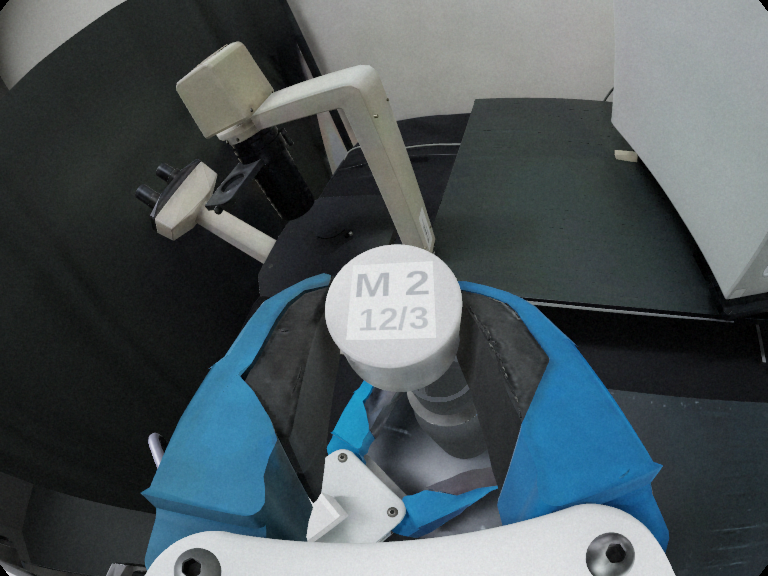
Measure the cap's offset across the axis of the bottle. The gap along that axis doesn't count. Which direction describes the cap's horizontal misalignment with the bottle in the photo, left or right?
Left
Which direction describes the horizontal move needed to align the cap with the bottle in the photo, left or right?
Right
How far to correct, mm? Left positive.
-9 mm
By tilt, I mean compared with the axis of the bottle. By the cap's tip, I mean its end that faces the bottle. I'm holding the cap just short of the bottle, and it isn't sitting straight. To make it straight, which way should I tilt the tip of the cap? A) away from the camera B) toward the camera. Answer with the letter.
B
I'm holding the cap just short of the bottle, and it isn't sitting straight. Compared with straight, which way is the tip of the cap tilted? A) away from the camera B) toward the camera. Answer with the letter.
A
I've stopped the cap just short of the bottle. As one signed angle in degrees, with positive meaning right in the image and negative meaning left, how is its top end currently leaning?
6°
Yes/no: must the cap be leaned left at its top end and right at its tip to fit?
yes
